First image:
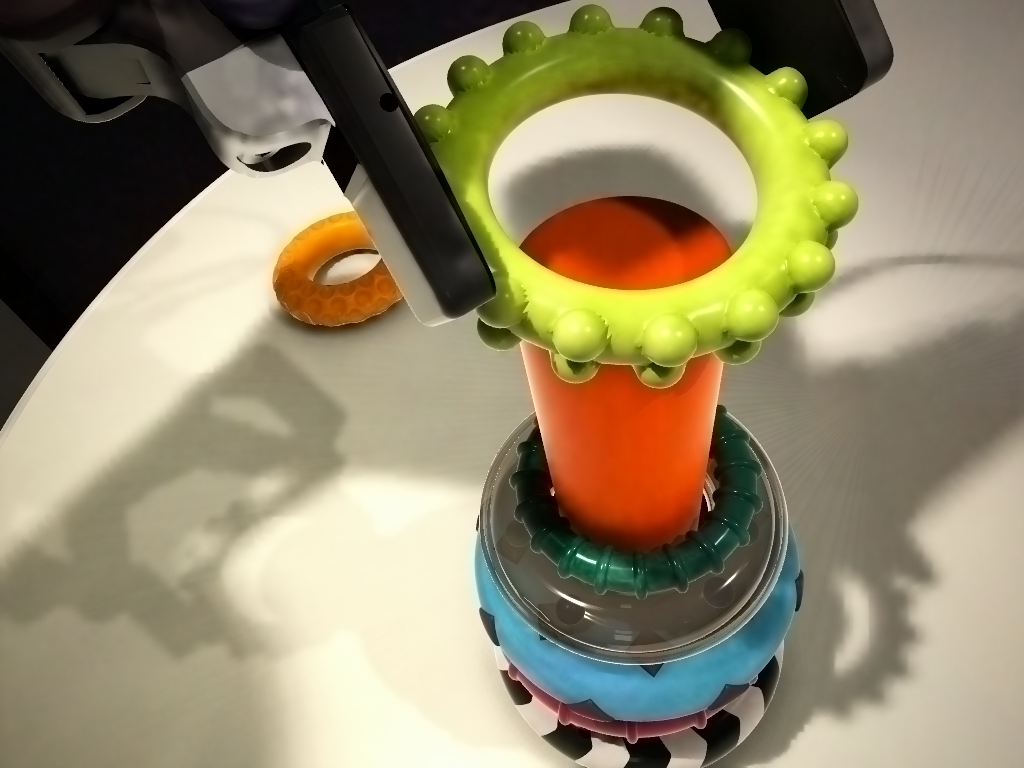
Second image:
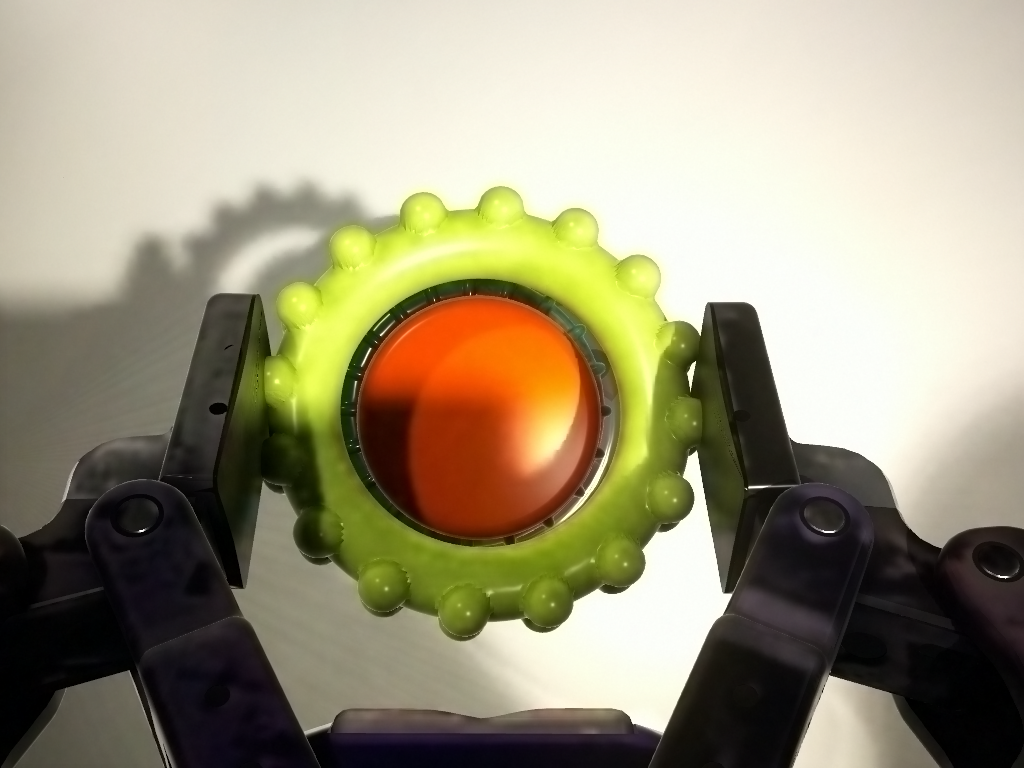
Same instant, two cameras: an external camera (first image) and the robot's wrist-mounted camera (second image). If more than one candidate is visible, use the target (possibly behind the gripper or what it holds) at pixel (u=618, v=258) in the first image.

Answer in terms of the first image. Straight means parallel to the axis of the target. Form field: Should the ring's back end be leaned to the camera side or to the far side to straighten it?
The back end should be leaned 12.1° to the far side.

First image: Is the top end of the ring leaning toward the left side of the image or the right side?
Right side

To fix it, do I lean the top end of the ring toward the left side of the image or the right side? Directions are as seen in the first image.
Left side
